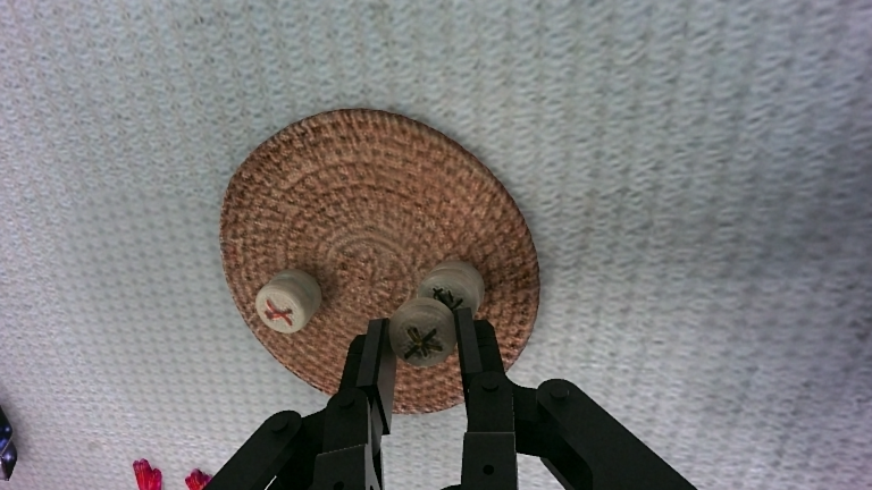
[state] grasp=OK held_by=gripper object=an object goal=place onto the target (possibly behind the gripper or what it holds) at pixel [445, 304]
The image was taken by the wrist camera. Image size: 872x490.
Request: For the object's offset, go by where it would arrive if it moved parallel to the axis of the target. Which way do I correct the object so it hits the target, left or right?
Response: right

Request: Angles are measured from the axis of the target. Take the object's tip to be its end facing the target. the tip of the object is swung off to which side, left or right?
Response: left

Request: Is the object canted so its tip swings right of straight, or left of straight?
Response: Left

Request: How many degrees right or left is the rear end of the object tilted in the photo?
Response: 7° right.

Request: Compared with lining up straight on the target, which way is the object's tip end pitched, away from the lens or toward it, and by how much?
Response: Away from the lens, 15°

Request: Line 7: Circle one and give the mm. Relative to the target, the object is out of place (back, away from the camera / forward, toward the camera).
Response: Back, away from the camera, 5 mm
